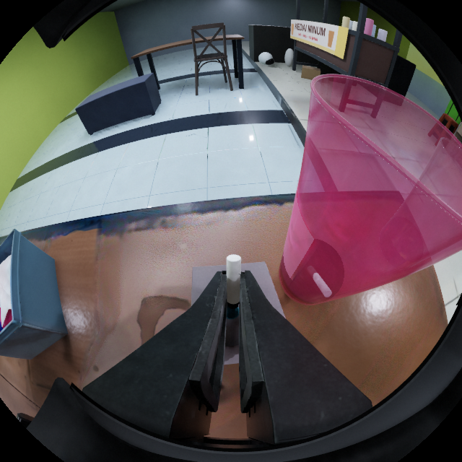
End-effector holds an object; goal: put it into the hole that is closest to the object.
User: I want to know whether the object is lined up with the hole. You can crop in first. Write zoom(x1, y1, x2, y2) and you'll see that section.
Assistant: zoom(190, 250, 290, 350)
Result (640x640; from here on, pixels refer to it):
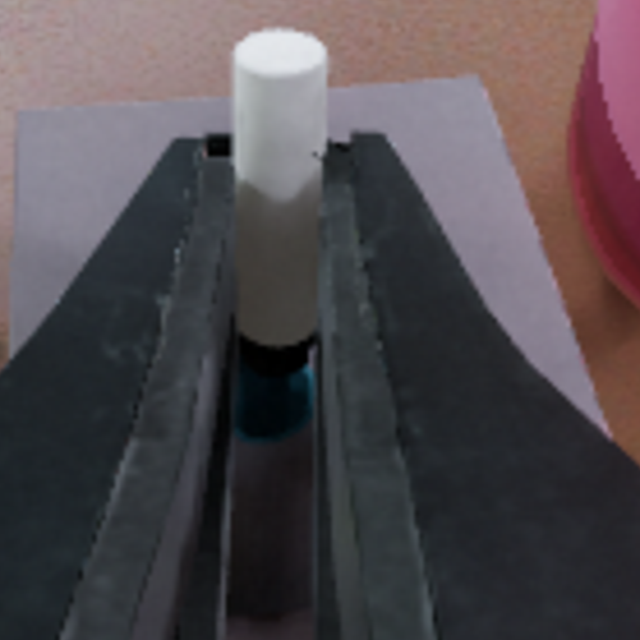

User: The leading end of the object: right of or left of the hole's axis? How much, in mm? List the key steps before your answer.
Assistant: Leading end at (274, 369), hole at (267, 396)
Gap along the axis ≈ 7.0 mm
Pushed straight in, it lands at (272, 413)
Its miss has a component of 5.9 px right
Scale that way ≈ 11.57 px/mm
Offset = 5.9 / 11.57 = 0.5 mm
=> 0.5 mm right

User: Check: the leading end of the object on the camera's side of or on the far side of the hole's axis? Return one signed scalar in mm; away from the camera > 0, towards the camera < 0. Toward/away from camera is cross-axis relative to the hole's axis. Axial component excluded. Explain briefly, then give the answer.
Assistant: Leading end at (274, 369), hole at (267, 396)
Gap along the axis ≈ 7.0 mm
Pushed straight in, it lands at (272, 413)
Its miss has a component of 17.0 px towards the camera
Scale that way ≈ 9.46 px/mm
Offset = 17.0 / 9.46 = 1.8 mm
=> -1.8

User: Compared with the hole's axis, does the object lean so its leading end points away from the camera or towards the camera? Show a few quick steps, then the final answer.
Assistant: Leading end at (274, 369)
30 mm back along its center line: (278, 51)
If it were straight, that would be at (281, 109)
The difference has a component of 66.6 px away from the camera
At about 9.98 px/mm, that's 66.6 / 9.98 = 6.7 mm
Its tail end leans asin(6.7 / 30) = 13° that way, so its leading end points towards the camera
=> Towards

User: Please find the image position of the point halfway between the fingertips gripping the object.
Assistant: (278, 195)

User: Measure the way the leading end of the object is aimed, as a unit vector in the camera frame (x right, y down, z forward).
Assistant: [0.00, 0.94, 0.35]

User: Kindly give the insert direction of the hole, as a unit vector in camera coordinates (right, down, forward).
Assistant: [-0.01, 0.83, 0.55]

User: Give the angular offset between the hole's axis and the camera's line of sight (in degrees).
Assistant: 33
